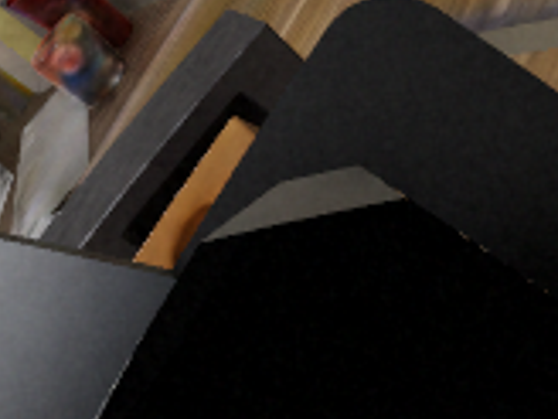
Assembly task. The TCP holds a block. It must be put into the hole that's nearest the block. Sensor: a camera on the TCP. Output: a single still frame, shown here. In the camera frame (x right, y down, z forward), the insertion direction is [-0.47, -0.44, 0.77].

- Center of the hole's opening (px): (223, 193)
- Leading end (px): (223, 211)
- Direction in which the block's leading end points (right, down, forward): [-0.44, -0.52, 0.73]
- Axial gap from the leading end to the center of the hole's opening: 22 mm
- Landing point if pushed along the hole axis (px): (198, 187)
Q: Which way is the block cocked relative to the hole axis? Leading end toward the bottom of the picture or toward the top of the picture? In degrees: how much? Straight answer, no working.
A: Up, 5.3°
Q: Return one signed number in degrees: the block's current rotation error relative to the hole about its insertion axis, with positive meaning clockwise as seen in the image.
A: -7.6
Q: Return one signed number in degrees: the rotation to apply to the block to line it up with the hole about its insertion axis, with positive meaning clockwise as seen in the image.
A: 7.6
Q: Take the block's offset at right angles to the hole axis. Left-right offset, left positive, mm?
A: 8 mm
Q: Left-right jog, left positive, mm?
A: -8 mm
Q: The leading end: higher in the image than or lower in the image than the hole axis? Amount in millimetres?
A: Higher, 4 mm
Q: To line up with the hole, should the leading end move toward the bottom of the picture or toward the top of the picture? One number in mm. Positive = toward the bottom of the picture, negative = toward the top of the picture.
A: 4
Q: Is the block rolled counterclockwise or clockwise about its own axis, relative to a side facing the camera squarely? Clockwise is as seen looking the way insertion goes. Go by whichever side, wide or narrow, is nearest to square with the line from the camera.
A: Counterclockwise
